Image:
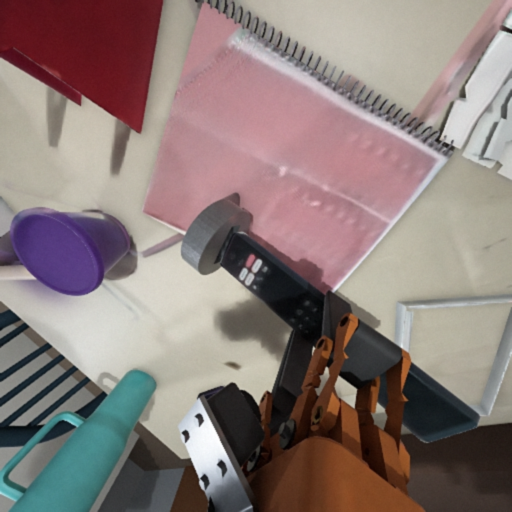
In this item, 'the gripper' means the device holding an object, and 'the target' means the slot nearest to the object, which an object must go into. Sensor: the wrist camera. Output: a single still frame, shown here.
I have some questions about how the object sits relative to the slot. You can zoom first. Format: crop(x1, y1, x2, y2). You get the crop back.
crop(190, 200, 350, 360)
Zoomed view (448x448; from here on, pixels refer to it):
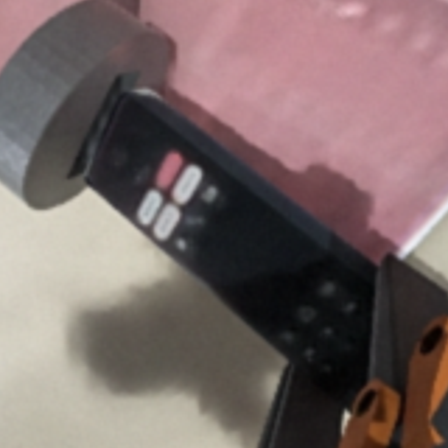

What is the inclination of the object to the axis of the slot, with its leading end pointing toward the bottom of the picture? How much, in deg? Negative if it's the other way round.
-2.2

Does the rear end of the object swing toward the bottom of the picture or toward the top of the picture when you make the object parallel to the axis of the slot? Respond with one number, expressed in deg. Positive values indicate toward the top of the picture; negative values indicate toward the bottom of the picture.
2.2

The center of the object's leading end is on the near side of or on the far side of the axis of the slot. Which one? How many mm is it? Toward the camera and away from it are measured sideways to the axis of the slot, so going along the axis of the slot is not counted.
Unclear from this view: probably between 7.0 mm to the near side and 6.0 mm to the far side. I'd look again from closer, or from another side.

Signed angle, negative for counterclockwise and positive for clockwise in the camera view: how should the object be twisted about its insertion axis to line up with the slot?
6.7°

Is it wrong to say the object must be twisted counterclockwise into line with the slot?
Yes

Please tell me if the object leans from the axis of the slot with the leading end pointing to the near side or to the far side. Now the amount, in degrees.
Far side, 3.2°
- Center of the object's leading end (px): (110, 131)
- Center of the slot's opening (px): (103, 125)
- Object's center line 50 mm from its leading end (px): (213, 216)
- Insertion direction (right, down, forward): [-0.78, -0.58, 0.21]
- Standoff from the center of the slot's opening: 3.9 mm
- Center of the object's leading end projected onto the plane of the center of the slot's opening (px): (102, 125)
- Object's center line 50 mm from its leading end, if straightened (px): (217, 213)
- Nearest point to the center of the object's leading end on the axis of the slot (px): (111, 131)
